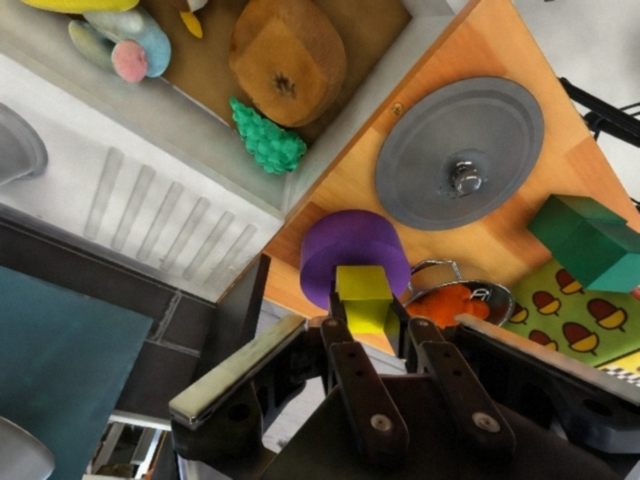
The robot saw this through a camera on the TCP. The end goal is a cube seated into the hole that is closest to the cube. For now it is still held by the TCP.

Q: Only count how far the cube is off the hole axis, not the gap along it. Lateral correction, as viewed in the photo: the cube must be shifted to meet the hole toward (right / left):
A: Left

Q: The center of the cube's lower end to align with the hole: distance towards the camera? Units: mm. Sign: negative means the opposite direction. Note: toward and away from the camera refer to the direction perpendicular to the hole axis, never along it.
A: -6.3

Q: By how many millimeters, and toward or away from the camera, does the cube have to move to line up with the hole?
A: 6.3 mm away from the camera.

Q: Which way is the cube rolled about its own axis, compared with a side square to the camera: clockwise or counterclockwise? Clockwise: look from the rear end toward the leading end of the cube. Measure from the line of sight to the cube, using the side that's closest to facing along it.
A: Clockwise

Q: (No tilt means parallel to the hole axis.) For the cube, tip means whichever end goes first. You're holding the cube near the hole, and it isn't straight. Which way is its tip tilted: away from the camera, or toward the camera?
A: away

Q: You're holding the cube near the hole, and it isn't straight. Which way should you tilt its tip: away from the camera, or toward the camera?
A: toward

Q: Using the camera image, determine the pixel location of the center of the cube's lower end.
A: (357, 282)

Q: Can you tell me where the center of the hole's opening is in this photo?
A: (354, 282)

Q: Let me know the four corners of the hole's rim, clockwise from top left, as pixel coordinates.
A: (332, 264), (382, 265), (374, 297), (330, 297)

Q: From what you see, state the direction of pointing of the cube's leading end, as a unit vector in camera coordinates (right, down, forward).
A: [-0.02, -0.57, 0.82]

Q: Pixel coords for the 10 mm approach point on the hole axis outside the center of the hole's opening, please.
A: (356, 293)

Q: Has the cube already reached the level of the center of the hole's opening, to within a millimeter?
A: No

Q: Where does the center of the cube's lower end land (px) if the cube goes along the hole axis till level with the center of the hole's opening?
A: (356, 276)

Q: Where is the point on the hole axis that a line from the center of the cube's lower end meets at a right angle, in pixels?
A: (355, 289)

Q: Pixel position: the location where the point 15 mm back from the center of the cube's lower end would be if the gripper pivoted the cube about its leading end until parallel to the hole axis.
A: (360, 301)

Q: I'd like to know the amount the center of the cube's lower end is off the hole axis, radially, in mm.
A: 6.5
